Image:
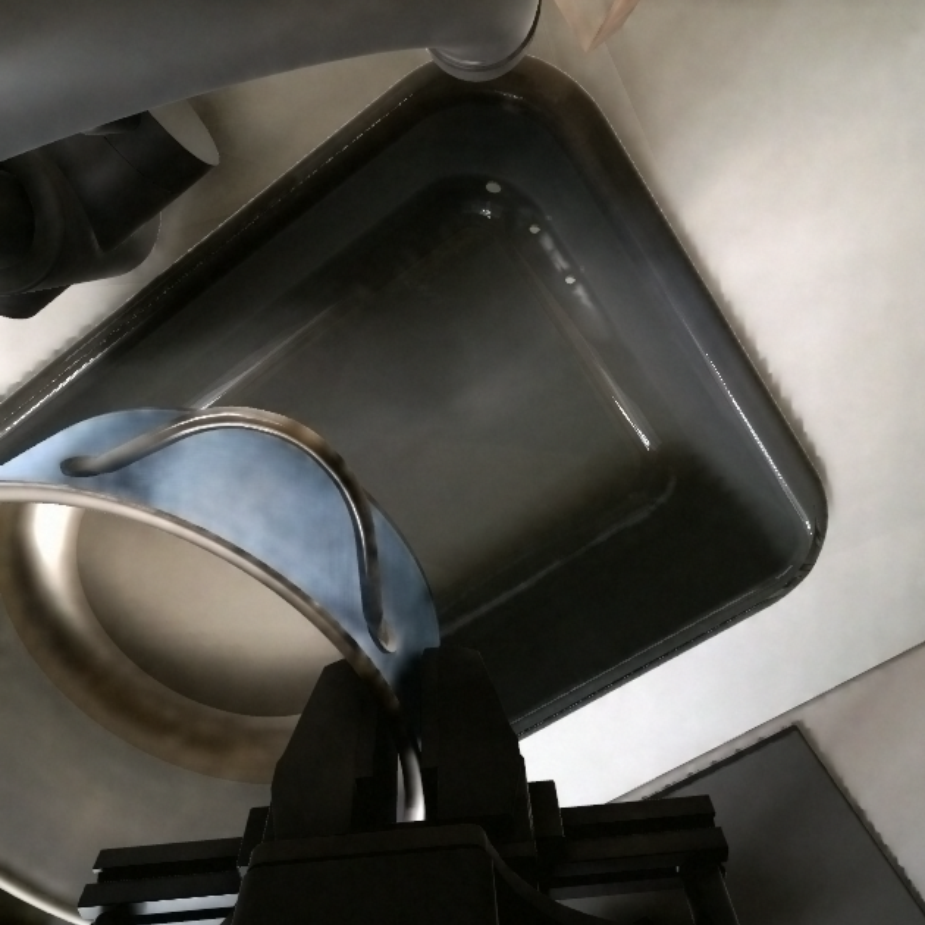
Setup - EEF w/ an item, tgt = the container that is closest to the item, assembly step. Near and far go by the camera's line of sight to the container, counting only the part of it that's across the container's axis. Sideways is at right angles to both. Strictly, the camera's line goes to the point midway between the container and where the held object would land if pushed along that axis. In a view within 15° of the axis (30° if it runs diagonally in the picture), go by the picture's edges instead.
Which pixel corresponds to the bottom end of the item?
[230, 596]
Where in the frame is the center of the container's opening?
[352, 539]
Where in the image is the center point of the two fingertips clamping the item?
[410, 687]
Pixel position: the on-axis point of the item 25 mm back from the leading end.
[183, 663]
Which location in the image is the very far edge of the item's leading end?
[172, 710]
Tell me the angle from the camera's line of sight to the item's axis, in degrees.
44.5
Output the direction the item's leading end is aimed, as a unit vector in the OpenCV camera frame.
[0.15, -0.46, 0.88]
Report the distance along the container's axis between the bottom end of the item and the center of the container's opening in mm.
38.1 mm
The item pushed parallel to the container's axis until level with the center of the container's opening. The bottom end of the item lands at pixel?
[272, 533]
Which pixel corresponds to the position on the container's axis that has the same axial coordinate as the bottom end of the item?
[323, 604]
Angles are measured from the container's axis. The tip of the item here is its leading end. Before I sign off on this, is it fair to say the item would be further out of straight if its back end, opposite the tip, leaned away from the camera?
Yes
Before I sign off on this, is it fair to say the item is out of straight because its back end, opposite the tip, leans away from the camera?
Yes
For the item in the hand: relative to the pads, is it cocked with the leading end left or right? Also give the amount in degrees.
10.8° right
